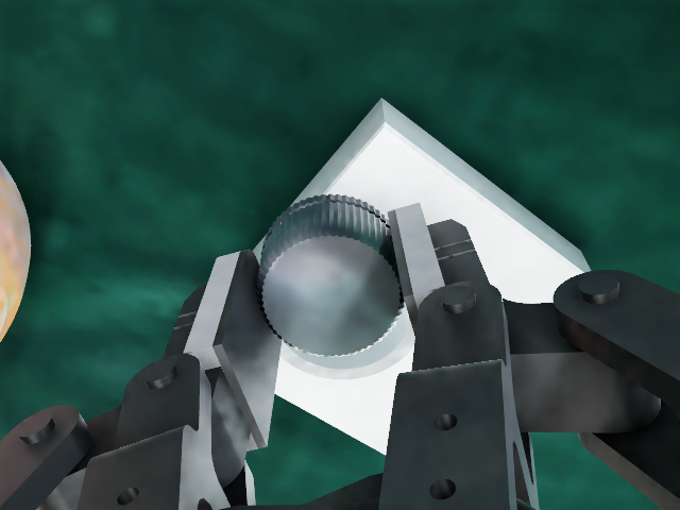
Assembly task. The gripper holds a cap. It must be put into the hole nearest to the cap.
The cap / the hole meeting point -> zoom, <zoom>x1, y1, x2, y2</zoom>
<zoom>130, 70, 540, 480</zoom>
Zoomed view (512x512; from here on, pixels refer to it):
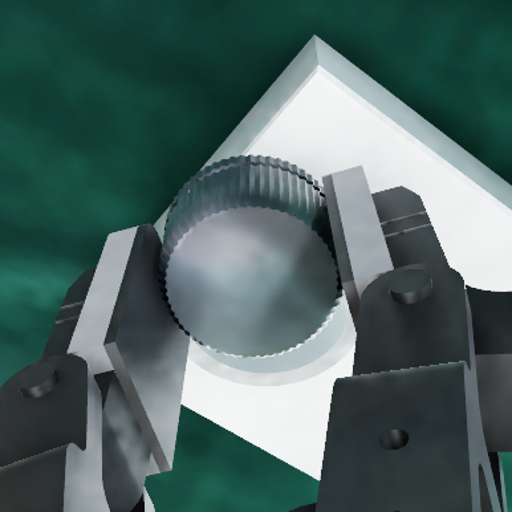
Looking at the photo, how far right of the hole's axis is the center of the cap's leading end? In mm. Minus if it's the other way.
-2.4
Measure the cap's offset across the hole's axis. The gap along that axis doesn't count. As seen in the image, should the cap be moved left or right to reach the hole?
Right
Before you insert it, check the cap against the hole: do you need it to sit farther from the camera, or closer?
Farther
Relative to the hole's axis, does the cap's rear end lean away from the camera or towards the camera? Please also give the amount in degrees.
7 degrees towards
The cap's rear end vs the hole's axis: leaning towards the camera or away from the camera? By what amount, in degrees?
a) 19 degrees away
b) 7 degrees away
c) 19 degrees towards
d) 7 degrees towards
d
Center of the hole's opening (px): (265, 310)
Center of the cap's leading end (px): (252, 236)
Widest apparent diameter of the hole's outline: 166 px
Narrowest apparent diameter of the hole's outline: 131 px
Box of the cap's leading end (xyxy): [165, 154, 340, 311]
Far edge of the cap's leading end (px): (252, 311)
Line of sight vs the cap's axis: 26 degrees
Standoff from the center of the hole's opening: 3.5 mm
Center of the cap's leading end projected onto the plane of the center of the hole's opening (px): (253, 225)
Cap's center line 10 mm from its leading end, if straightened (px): (251, 269)
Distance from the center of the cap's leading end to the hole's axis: 18.9 mm
